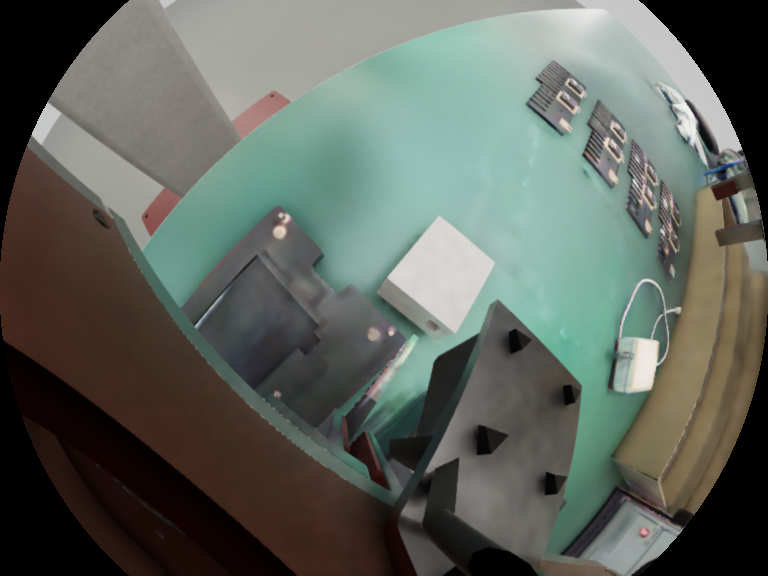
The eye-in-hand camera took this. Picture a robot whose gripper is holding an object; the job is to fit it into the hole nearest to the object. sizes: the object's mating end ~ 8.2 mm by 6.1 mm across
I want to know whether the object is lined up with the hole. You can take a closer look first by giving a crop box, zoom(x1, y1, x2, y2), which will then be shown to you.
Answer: zoom(340, 280, 460, 400)
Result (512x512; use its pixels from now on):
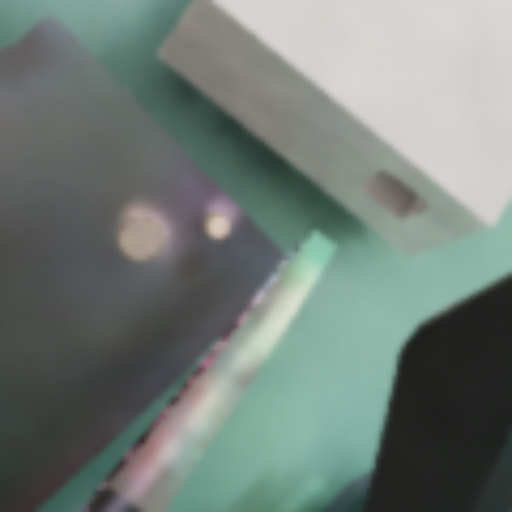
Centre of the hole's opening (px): [393, 195]
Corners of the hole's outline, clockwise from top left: [356, 185], [386, 168], [433, 207], [400, 221]
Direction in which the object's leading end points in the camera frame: [0.57, -0.70, 0.42]
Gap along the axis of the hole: 1.2 cm
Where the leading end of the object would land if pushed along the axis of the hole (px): [369, 168]
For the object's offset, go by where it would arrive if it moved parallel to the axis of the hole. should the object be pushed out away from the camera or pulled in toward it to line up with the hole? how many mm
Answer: pushed out away from the camera, 3 mm
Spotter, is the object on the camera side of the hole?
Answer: Yes
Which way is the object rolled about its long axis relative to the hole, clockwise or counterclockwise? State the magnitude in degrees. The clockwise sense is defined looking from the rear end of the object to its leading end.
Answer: Can't tell exactly from this view: somewhere between 8.0° clockwise and 21.0° counterclockwise. I'd look again from closer, or from another side.
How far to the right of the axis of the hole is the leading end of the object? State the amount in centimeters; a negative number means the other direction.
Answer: -0.4
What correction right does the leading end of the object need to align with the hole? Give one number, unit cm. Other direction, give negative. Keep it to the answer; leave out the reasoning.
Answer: +0.4
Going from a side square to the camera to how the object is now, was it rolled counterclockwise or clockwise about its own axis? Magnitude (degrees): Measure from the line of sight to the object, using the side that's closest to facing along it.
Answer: Hard to tell from this view: somewhere between 21.0° clockwise and 9.0° counterclockwise. A closer look or another angle would help.
